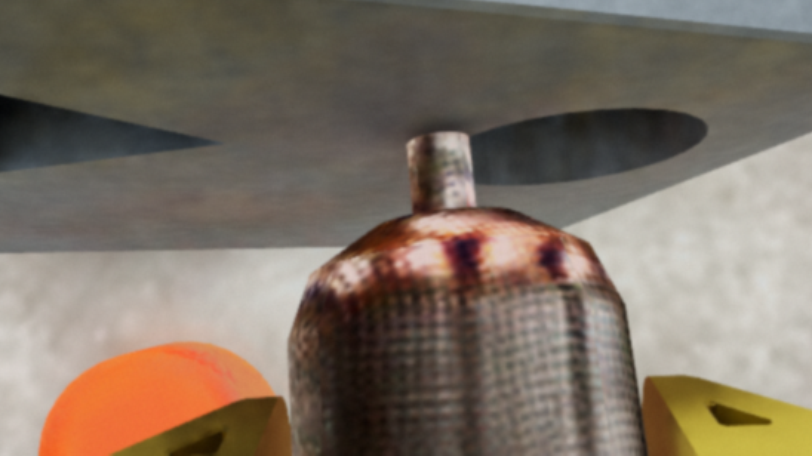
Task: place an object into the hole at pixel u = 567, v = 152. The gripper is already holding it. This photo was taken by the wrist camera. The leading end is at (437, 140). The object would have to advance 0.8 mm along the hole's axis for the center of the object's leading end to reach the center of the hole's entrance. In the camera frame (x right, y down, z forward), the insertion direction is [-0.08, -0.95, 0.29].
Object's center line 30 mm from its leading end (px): (462, 426)
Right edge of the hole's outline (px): (705, 136)
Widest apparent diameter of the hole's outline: 277 px
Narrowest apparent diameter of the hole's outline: 68 px
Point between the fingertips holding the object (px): (465, 413)
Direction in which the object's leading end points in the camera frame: [-0.07, -0.96, 0.29]
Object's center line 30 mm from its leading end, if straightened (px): (465, 426)
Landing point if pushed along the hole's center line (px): (437, 133)
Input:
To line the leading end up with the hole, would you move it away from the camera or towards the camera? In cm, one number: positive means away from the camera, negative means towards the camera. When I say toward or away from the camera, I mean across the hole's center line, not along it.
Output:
1.50
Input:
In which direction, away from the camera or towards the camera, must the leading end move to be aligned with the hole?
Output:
Away
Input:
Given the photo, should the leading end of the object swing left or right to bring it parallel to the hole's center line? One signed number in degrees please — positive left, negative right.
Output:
1
